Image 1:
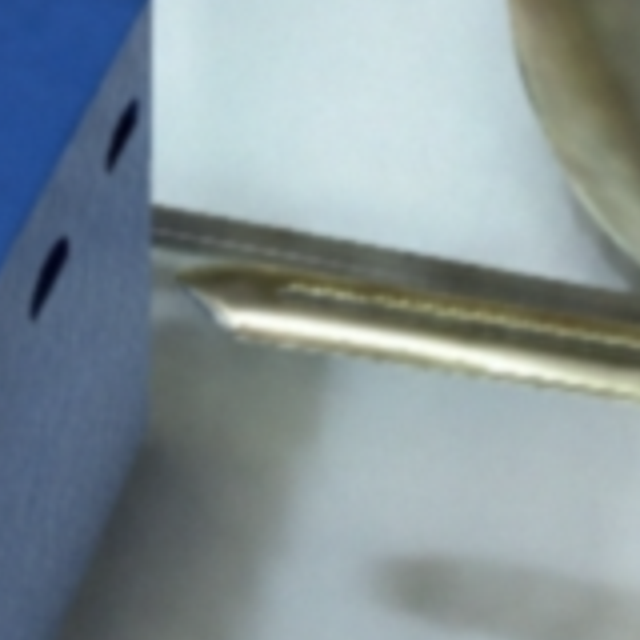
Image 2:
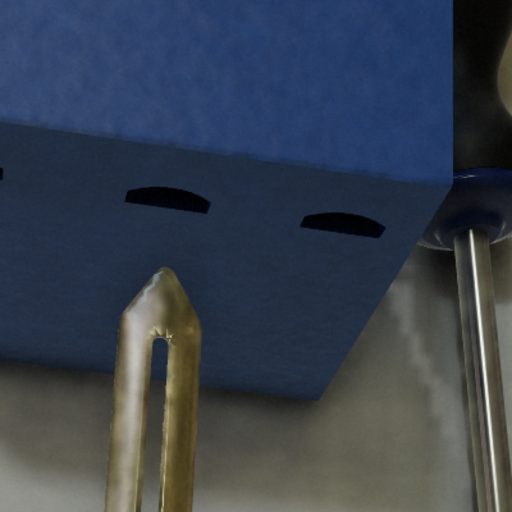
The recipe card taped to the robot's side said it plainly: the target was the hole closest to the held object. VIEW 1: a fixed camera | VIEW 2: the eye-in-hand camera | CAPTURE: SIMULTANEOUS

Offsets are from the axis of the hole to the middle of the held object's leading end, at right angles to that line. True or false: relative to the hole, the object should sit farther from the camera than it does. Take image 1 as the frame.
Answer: True
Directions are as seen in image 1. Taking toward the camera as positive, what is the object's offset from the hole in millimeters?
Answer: 1.9 mm
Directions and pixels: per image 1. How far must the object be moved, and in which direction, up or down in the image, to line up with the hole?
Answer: 2.1 mm down
